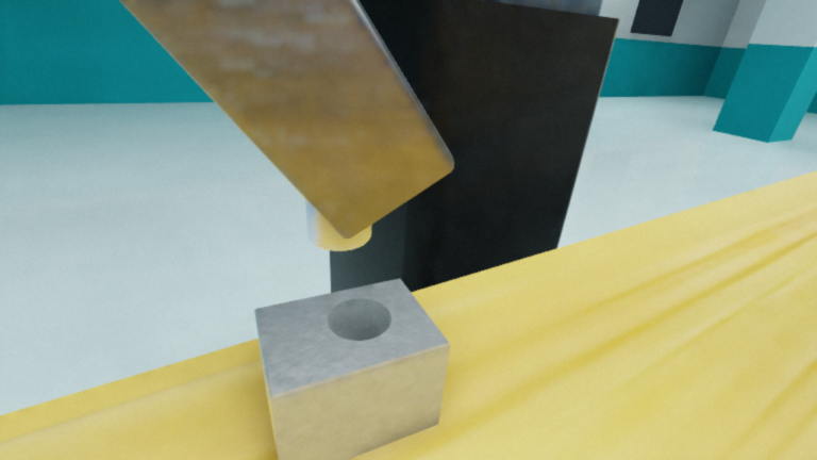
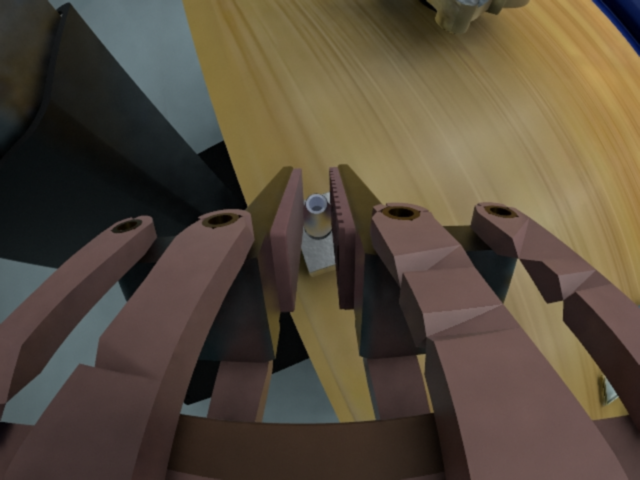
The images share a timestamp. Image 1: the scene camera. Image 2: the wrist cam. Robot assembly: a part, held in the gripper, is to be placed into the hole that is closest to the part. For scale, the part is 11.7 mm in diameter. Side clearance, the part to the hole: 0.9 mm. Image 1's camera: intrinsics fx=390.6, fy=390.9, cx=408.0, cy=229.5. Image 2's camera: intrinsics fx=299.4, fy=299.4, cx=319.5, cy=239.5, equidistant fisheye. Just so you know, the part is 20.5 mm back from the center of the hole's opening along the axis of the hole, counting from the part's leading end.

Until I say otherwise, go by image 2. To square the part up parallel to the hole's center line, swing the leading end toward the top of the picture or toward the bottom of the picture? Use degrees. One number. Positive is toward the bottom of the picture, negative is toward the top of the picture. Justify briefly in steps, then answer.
Leading end at (318, 223)
20 mm back along its center line: (316, 208)
If it were straight, that would be at (315, 208)
The difference has a component of 0.2 px toward the top of the picture
At about 2.82 px/mm, that's 0.2 / 2.82 = 0.1 mm
Its tail end leans asin(0.1 / 20) = 0° that way
Answer: 0

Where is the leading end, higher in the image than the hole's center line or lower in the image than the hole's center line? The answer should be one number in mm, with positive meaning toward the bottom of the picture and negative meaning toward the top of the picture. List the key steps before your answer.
Leading end at (318, 223), hole at (318, 225)
Gap along the axis ≈ 20.5 mm
Pushed straight in, it lands at (319, 233)
Its miss has a component of 8.0 px toward the bottom of the picture
Scale that way ≈ 2.07 px/mm
Offset = 8.0 / 2.07 = 3.9 mm
Answer: 3.9
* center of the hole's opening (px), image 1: (359, 318)
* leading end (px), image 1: (339, 235)
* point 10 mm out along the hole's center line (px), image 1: (360, 279)
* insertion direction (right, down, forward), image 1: [-0.06, 0.89, 0.45]
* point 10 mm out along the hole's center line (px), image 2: (317, 220)
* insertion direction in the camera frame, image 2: [0.03, 0.19, 0.98]
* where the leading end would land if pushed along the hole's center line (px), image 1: (341, 321)

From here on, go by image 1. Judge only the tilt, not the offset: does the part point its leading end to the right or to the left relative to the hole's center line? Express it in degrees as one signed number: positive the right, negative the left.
0

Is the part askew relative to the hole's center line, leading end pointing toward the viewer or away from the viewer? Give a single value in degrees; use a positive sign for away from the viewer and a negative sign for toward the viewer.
1
